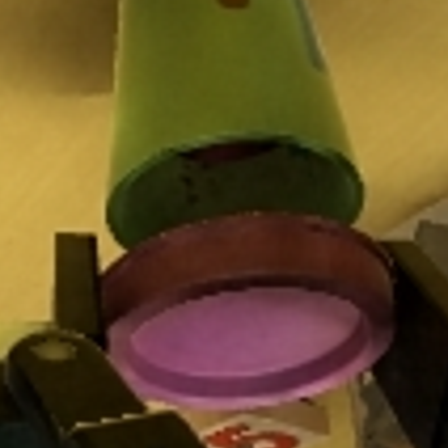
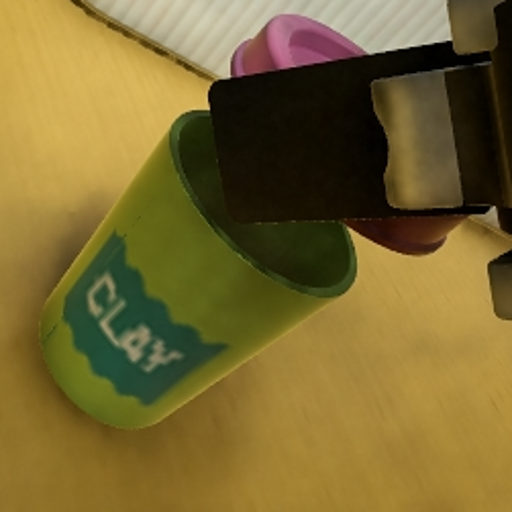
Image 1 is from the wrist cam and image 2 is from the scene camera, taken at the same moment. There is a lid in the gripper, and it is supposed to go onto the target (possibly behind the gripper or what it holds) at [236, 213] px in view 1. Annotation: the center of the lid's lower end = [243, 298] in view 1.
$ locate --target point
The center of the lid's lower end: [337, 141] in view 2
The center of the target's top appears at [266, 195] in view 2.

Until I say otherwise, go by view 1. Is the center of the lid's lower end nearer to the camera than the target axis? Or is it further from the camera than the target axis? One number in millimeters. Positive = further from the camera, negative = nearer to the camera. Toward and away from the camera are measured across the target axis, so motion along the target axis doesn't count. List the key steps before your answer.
View 1: leading end at [243, 298], target at [236, 213]
View 2: leading end at [337, 141], target at [266, 195]
Let g be the gap along the axis, d the offset away from view 1's camera, and s the offset to the right in view 1
s ≈ -0.2 mm
In view 1 it looks 13.7 mm out along the axis: 0.84 g + 0.54 d = 13.7
In view 2 it looks 2.1 mm across the axis (down is positive): -1.0 d + 0.05 s = 2.1
Solving: g = 17.7 mm, d = -2.1 mm
So: -2.1
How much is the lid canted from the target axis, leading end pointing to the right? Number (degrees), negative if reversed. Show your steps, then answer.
Leading end at [243, 298]
10 mm back along its center line: [248, 354]
If it were straight, that would be at [248, 354]
The difference has a component of 0.9 px to the right
At about 6.45 px/mm, that's 0.9 / 6.45 = 0.1 mm
Its rear end leans asin(0.1 / 10) = 1° that way, so its leading end points to the left
So: -1
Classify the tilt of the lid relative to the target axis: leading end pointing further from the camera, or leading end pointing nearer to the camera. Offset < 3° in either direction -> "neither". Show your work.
If it were straight, the lid would be seen about 62° from end-on
It's seen about 61° from end-on
Its rear end leans 62 - 61 = 1° nearer to the camera, so its leading end points further from the camera
So: neither
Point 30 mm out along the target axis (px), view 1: [251, 374]
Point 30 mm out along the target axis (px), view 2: [377, 84]
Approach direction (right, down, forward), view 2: [-0.57, 0.68, 0.46]
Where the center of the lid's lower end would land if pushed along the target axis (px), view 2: [275, 202]
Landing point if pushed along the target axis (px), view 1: [234, 206]
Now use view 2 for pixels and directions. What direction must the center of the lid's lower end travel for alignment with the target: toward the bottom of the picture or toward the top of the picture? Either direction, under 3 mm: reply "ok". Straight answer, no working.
ok
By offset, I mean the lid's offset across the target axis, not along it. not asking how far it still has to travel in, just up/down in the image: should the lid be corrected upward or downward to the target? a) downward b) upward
b
